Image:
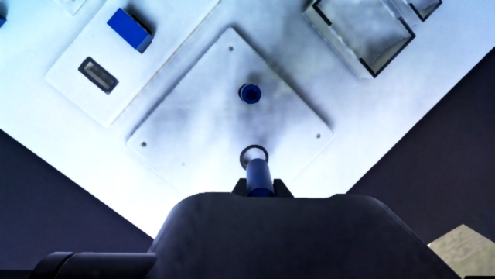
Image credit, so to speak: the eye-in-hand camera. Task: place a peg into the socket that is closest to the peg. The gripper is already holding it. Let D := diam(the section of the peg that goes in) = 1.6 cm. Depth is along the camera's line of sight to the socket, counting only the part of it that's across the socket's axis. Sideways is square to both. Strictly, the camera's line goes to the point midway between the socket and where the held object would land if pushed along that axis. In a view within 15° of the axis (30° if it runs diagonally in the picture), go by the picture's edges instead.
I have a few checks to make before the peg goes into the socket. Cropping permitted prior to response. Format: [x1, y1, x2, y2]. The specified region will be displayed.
[220, 110, 320, 210]
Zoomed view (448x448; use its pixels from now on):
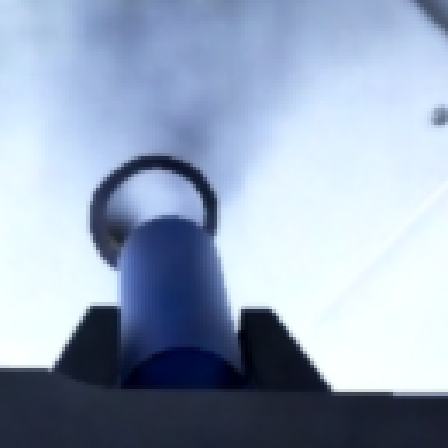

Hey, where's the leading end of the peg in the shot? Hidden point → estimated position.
[169, 263]

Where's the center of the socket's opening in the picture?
[155, 219]

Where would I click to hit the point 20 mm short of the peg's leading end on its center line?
[173, 313]

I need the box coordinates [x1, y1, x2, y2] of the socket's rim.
[104, 169, 205, 267]

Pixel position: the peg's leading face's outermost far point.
[189, 307]

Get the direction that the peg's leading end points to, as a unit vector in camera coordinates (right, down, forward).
[0.00, -0.25, 0.97]

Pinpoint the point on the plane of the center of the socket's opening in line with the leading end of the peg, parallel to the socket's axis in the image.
[157, 236]

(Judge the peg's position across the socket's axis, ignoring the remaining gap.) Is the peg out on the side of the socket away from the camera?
Yes

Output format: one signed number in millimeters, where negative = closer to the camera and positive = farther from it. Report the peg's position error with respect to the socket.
2.8

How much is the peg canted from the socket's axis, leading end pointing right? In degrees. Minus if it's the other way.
6.6
